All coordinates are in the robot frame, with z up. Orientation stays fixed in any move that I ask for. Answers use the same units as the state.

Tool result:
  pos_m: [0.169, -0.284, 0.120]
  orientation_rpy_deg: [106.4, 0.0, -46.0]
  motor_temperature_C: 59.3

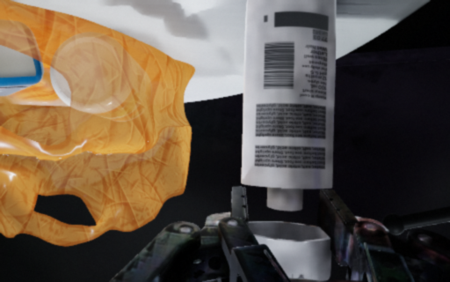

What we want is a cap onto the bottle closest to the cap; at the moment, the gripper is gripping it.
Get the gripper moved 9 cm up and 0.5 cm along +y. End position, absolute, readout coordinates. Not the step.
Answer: [0.169, -0.279, 0.210]
